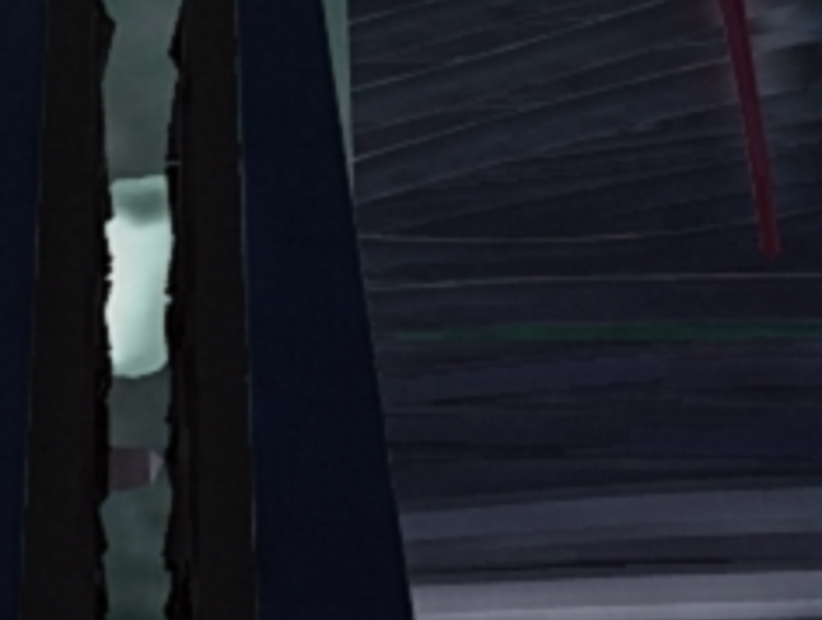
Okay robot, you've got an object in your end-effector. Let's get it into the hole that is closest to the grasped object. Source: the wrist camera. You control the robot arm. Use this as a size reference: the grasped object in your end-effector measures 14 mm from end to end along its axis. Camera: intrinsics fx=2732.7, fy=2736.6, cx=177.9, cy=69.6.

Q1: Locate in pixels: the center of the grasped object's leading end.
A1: x=132, y=376
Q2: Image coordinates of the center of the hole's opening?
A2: x=116, y=469
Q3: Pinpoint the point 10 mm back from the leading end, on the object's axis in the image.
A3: x=137, y=245
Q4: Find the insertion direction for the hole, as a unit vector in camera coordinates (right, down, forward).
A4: [0.03, 0.73, 0.68]
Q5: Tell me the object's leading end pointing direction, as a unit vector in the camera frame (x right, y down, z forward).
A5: [-0.04, 0.73, 0.68]
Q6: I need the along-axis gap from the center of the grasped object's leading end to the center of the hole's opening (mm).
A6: 7.8
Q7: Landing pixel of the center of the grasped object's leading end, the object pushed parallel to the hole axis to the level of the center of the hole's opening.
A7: x=137, y=471
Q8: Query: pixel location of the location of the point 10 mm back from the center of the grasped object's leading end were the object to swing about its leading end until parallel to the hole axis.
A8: x=125, y=244
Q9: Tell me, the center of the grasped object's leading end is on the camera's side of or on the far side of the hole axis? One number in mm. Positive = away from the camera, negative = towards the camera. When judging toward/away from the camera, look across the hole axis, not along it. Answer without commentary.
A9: -0.2
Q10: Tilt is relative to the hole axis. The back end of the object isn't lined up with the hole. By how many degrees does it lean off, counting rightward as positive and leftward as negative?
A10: +4°
